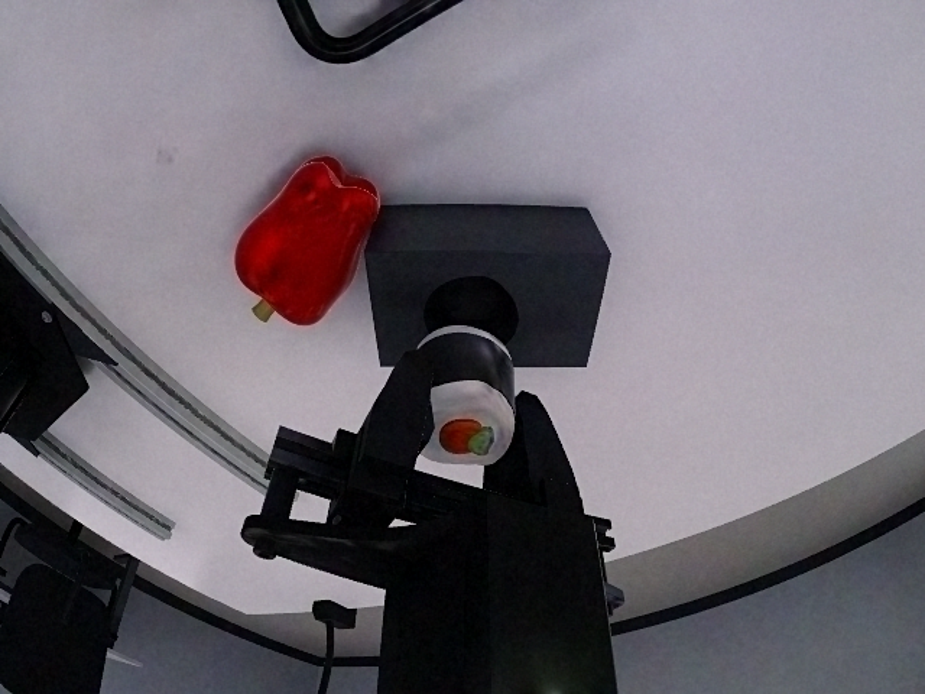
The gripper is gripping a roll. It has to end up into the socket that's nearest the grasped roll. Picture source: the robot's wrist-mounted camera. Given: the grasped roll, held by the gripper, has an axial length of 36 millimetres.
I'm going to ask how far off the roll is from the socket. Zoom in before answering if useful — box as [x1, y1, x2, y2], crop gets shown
[330, 220, 590, 480]
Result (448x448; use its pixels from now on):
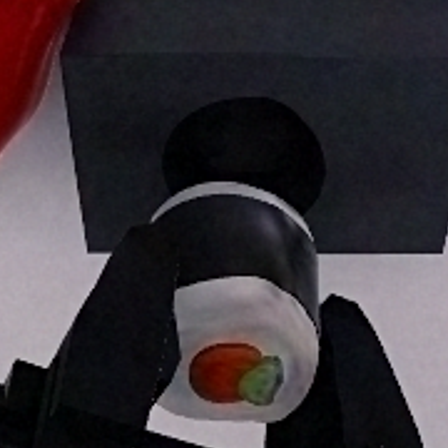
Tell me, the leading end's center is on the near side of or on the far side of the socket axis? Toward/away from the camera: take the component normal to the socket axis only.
near side
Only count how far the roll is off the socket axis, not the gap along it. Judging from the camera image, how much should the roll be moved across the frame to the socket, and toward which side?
4 mm toward the right
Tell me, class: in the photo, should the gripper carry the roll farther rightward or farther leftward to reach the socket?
It should carry it farther rightward.
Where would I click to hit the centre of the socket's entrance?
(246, 168)
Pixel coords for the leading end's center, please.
(230, 244)
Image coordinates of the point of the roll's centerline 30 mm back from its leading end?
(229, 362)
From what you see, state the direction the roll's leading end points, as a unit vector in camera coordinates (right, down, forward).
[0.01, -0.65, 0.76]
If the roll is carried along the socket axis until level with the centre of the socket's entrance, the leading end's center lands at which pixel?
(230, 163)
